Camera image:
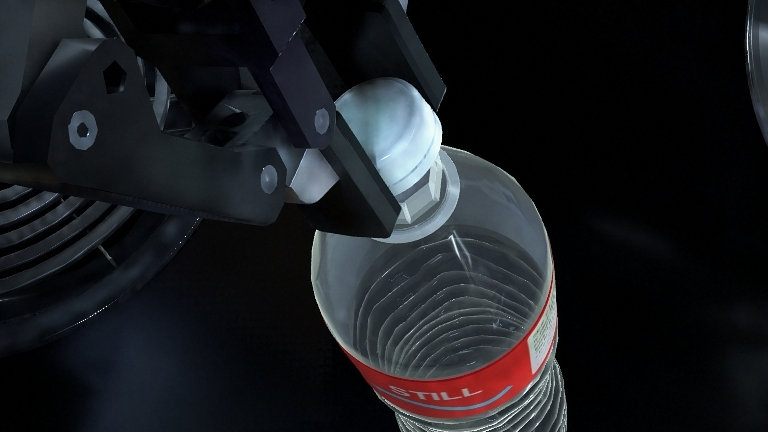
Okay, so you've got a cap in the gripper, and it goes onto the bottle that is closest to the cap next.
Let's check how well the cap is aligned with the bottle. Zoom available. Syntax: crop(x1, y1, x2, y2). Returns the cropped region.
crop(300, 50, 510, 260)
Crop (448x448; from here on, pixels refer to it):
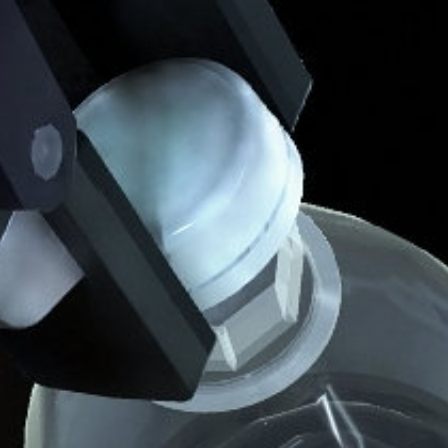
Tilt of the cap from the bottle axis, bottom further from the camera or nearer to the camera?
Nearer
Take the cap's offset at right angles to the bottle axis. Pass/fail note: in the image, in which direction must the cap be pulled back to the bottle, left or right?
Left
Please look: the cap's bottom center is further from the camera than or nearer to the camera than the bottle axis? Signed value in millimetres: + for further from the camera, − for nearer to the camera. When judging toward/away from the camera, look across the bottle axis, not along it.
1
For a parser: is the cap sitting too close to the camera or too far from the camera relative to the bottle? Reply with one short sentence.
It is too far from the camera.
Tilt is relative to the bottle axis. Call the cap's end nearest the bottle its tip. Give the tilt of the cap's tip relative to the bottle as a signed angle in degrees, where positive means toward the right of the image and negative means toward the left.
+13°
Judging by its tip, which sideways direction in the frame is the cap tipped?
Right
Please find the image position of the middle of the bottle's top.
x=193, y=250
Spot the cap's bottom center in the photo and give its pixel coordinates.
x=189, y=217
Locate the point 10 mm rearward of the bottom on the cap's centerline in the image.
x=146, y=161
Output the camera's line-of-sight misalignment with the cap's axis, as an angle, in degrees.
48 deg
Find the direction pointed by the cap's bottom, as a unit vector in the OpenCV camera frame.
[0.45, 0.56, 0.70]
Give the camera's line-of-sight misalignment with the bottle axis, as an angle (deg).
33 deg
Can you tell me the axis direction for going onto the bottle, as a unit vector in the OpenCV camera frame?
[0.19, 0.48, 0.86]
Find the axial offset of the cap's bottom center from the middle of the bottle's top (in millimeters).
5 mm
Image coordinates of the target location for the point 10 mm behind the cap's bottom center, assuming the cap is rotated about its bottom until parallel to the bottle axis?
x=171, y=166
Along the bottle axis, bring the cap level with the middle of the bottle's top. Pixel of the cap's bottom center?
x=197, y=242
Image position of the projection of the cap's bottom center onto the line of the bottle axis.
x=184, y=226
